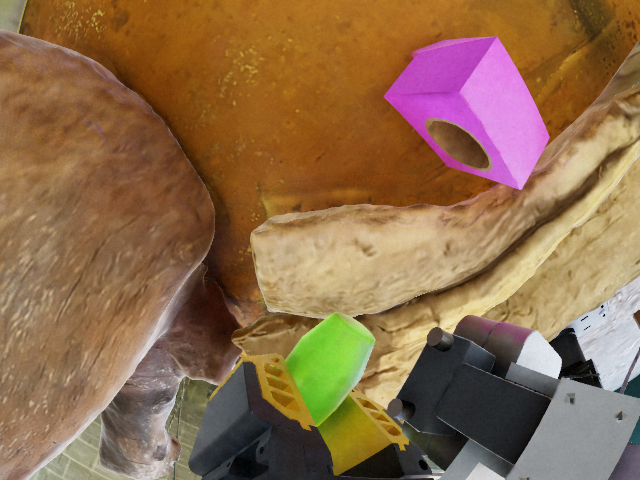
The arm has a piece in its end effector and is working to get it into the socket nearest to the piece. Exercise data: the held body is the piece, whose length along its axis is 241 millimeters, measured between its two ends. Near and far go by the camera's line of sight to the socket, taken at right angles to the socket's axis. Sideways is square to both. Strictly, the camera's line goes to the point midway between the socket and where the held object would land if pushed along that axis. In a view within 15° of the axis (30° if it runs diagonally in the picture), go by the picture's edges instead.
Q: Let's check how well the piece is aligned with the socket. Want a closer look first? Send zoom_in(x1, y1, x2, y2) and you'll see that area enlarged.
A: zoom_in(170, 80, 540, 450)
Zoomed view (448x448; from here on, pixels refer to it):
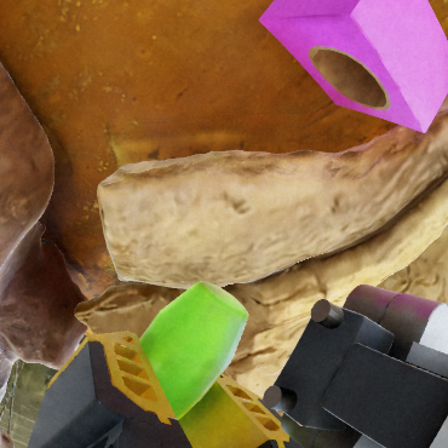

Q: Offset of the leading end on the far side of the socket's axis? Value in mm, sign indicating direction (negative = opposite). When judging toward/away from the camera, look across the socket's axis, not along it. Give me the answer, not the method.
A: -17.4

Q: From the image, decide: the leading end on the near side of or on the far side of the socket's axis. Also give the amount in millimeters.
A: Near side, 17.4 mm

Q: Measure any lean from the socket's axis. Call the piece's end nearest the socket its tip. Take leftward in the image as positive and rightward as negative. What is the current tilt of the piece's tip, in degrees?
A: 5.2°

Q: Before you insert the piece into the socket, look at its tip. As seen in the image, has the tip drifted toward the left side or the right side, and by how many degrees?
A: The left side, 5.2 degrees

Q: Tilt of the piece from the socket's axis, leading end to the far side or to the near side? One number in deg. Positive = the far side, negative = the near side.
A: 6.3

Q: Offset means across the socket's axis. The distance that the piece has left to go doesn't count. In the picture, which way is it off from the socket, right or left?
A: right

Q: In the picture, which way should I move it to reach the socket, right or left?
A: left

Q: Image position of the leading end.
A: (225, 296)

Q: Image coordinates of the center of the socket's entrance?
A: (348, 78)

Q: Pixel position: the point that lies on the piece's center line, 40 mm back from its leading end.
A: (169, 370)

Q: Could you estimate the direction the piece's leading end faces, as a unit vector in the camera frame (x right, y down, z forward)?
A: [0.55, -0.84, -0.03]

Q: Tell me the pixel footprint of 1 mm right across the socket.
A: 2.3

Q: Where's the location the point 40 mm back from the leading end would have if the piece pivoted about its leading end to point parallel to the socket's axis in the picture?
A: (166, 361)

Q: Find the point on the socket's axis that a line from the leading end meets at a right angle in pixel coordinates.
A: (208, 266)

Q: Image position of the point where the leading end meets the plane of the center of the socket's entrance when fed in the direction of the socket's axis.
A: (383, 84)
